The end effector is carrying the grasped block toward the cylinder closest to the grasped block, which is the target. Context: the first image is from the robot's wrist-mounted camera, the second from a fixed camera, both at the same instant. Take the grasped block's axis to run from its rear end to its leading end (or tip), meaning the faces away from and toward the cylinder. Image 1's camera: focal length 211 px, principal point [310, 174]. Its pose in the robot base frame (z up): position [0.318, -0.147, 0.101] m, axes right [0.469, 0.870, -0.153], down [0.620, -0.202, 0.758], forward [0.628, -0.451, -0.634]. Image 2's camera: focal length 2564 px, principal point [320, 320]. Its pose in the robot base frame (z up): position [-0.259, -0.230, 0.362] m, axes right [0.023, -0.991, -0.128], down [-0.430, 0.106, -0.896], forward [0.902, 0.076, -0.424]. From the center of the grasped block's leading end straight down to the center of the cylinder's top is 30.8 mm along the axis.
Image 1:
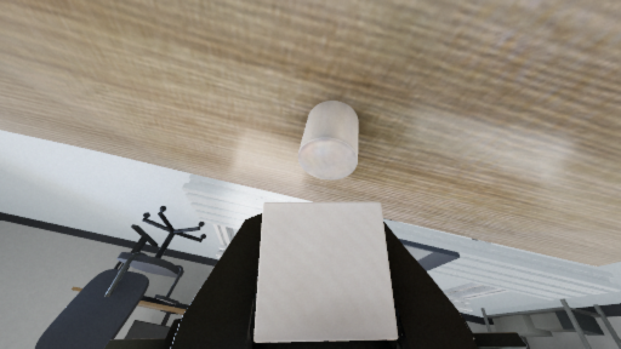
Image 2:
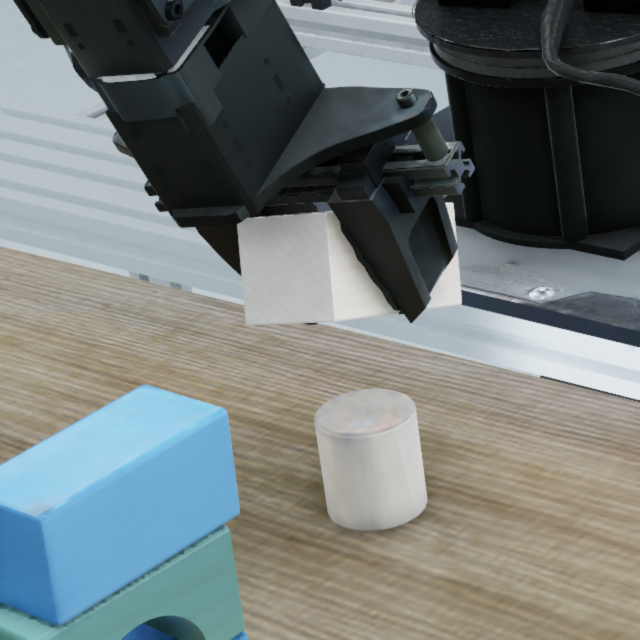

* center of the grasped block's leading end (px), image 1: [314, 217]
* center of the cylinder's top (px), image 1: [327, 161]
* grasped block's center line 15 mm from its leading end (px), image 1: [314, 259]
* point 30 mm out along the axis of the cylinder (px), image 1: [319, 216]
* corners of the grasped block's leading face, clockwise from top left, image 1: [262, 200], [381, 201], [337, 225], [281, 225]
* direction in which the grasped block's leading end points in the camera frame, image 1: [-0.01, -0.95, 0.33]
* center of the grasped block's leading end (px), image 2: [356, 314]
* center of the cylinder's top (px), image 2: [364, 411]
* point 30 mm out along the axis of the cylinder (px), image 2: [351, 316]
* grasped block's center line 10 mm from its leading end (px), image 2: [353, 278]
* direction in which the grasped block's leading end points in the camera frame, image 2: [0.07, 1.00, 0.05]
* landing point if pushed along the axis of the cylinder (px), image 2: [369, 413]
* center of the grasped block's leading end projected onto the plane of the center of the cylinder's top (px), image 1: [323, 160]

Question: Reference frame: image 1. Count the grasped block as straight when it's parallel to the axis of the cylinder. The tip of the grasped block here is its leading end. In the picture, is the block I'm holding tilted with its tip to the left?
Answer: Yes

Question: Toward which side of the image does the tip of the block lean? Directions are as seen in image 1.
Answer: Left

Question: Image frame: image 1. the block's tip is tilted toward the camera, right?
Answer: yes
